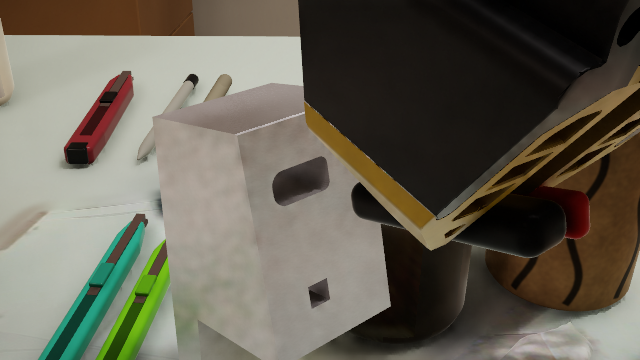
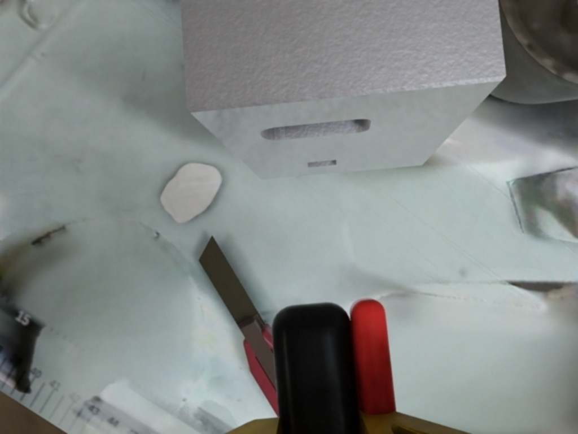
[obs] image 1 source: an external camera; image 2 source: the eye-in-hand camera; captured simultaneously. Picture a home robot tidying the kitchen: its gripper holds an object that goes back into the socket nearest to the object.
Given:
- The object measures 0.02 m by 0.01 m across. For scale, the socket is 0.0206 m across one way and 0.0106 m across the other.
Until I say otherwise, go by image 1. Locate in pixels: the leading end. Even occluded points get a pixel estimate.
(374, 190)
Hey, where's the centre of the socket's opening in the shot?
(301, 181)
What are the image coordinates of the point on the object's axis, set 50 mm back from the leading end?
(546, 223)
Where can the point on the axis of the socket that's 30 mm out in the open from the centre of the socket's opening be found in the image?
(371, 200)
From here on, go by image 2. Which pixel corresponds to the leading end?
(327, 302)
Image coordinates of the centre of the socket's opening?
(315, 130)
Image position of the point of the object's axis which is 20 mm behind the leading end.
(339, 418)
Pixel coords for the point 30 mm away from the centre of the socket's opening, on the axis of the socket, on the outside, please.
(327, 290)
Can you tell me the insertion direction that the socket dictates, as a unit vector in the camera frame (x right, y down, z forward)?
[-0.07, -0.99, 0.08]
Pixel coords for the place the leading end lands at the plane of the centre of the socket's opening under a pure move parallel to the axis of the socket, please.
(313, 126)
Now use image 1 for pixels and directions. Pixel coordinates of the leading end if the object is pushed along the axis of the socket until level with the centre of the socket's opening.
(299, 171)
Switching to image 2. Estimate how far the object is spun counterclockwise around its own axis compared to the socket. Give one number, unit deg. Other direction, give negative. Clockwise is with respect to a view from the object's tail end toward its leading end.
-2
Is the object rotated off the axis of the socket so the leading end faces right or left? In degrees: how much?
left, 1 degree
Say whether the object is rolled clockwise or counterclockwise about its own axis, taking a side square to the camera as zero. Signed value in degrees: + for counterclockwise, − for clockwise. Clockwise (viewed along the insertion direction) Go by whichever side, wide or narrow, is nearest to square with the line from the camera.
0
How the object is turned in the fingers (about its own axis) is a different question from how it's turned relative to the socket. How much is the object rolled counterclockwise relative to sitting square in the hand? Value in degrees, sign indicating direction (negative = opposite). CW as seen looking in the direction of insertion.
2
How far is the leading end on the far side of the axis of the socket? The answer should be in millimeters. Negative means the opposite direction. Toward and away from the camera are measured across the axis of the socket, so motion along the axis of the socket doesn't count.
-3
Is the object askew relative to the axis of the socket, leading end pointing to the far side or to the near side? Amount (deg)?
far side, 2 degrees
